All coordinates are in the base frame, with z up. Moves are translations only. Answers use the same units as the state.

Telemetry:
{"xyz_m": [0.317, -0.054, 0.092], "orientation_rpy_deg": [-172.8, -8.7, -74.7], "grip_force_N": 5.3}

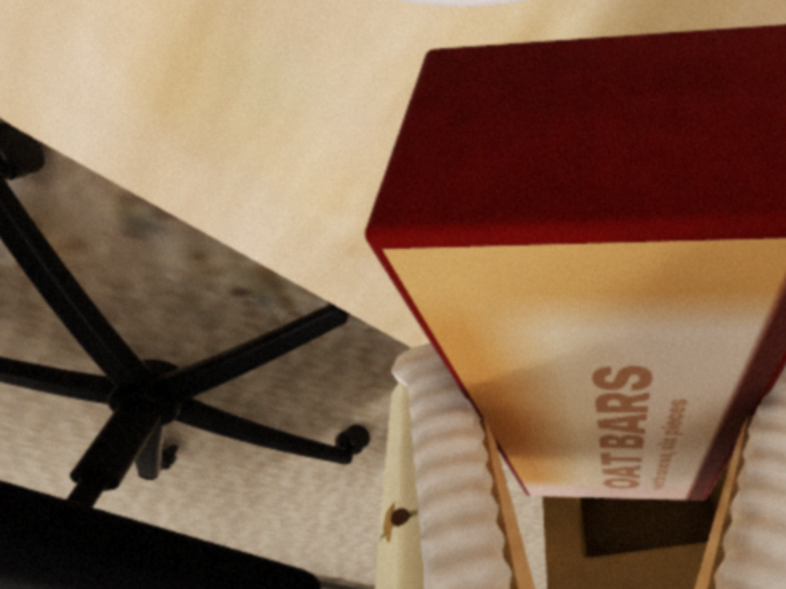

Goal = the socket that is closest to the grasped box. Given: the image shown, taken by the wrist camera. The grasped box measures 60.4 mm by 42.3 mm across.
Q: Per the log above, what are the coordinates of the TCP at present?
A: [0.317, -0.054, 0.092]
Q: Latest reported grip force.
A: 5.3 N
